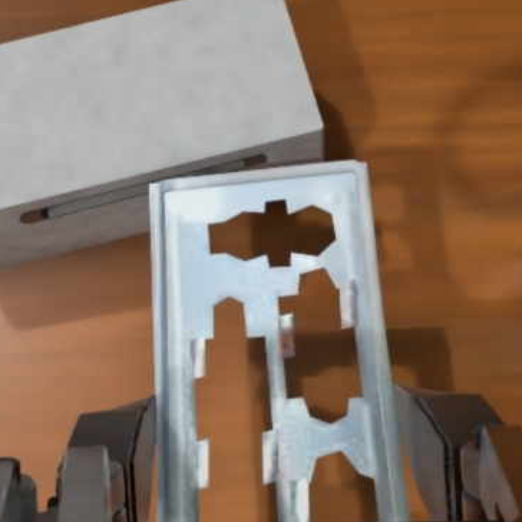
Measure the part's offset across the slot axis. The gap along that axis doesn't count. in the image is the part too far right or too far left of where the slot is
too far right
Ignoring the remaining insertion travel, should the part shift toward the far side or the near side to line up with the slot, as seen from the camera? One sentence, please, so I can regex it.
It should shift toward the far side.
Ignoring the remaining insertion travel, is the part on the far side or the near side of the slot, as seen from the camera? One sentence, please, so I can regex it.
It is on the near side.
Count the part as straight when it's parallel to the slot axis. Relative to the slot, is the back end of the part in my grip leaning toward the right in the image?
No
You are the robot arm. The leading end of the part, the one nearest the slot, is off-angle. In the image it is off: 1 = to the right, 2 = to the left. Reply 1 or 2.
1
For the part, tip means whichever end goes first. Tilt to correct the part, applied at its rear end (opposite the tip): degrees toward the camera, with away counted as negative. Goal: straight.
-1.6°
